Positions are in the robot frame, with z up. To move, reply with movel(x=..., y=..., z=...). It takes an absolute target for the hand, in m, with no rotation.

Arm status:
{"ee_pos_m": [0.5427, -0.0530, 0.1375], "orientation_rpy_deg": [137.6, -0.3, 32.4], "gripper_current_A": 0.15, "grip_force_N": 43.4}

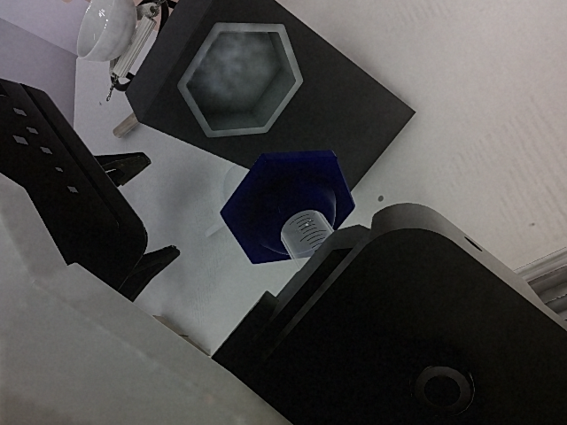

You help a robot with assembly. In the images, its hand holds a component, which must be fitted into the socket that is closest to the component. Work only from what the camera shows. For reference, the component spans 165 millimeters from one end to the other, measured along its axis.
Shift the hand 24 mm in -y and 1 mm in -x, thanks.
movel(x=0.5417, y=-0.0770, z=0.1375)
